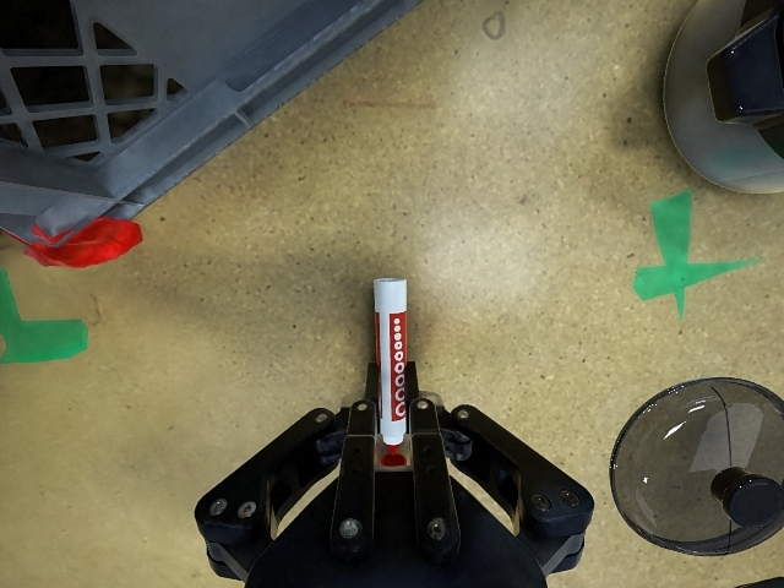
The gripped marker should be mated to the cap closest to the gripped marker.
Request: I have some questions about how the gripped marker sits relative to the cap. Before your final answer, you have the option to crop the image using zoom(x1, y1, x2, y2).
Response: zoom(340, 370, 470, 500)
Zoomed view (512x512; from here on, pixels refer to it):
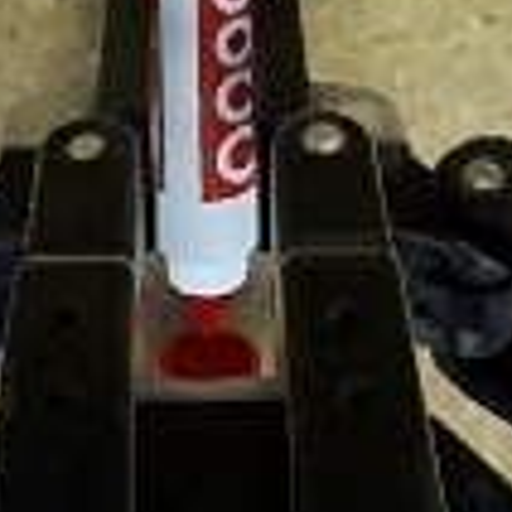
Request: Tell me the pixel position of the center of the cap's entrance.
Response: (209, 358)
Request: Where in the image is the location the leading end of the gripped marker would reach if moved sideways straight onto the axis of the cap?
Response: (208, 322)
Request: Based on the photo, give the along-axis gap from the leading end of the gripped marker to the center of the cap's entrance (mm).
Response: 6 mm
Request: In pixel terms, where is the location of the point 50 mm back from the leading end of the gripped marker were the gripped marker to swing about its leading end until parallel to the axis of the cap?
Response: (199, 25)
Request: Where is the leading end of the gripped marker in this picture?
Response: (208, 329)
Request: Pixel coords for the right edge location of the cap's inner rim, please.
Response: (251, 357)
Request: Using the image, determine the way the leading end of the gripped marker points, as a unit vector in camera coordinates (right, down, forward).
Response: [0.02, 0.99, 0.16]
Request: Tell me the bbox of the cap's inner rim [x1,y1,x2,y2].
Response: [167, 331, 251, 387]
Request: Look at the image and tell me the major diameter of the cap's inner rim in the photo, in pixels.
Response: 84 px
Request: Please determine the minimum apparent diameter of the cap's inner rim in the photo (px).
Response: 56 px
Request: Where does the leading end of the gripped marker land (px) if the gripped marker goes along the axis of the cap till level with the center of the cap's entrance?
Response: (209, 365)
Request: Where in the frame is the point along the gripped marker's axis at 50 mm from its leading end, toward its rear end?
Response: (202, 26)
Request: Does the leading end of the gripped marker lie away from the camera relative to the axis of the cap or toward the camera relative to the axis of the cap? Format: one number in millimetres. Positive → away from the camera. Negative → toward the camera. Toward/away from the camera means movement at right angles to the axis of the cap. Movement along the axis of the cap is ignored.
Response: -2
